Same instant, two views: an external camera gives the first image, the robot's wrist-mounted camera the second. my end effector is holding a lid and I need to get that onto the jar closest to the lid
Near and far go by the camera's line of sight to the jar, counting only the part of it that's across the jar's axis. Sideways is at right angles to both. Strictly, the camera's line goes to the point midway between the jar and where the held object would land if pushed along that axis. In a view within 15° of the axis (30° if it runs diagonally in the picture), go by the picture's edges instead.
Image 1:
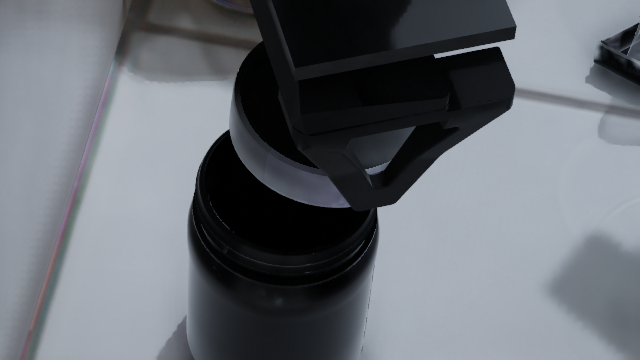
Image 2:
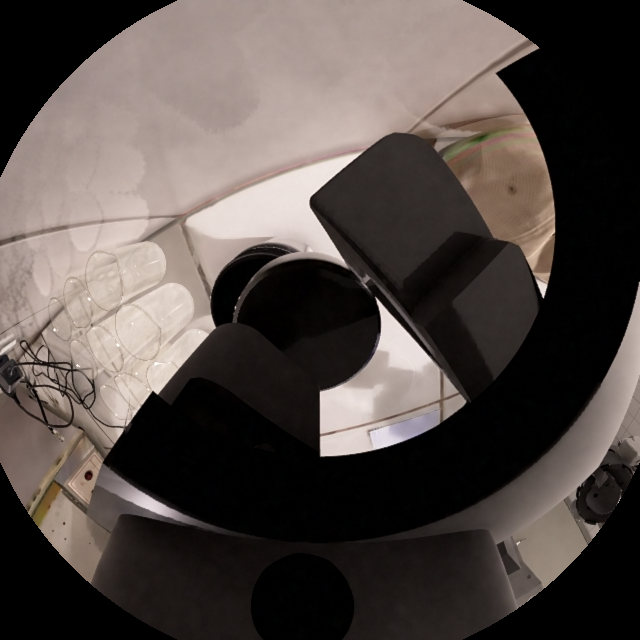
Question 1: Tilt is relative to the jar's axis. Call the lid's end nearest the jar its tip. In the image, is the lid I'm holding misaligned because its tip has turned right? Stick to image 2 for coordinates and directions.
No
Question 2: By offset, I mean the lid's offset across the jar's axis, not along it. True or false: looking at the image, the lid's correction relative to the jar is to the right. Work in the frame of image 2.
False
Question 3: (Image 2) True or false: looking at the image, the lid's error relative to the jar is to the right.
True
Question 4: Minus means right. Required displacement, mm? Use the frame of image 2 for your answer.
22.1 mm
